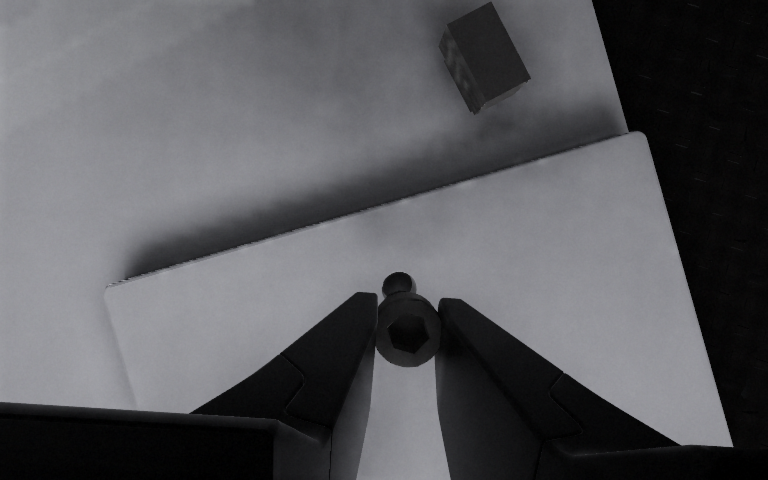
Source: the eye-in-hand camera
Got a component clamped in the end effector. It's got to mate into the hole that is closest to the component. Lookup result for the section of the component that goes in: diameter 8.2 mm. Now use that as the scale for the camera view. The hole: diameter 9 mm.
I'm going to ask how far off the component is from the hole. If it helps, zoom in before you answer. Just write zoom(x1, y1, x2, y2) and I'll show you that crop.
zoom(340, 260, 440, 360)
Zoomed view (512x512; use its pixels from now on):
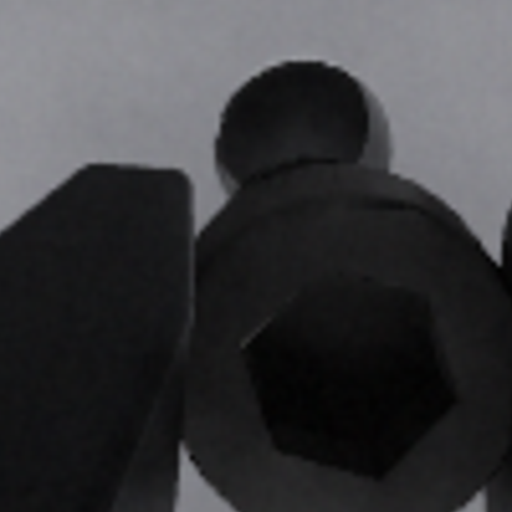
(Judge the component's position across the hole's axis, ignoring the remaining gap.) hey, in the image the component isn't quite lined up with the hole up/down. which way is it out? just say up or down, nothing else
down
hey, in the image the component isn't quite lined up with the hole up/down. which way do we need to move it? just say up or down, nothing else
up
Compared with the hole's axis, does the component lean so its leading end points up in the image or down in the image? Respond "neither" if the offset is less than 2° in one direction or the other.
neither
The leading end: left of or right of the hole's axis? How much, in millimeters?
left, 1.0 mm
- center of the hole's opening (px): (303, 147)
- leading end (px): (305, 245)
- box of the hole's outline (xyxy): [216, 60, 390, 234]
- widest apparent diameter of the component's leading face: 185 px
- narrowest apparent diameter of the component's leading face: 180 px
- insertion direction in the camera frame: [-0.03, -0.02, 1.00]
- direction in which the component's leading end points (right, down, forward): [-0.03, -0.04, 1.00]
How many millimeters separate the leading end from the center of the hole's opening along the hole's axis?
Unclear when looking along the axis: roughly 7 to 23 mm. A side view would settle it.
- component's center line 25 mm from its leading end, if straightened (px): (345, 339)
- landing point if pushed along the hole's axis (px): (284, 194)
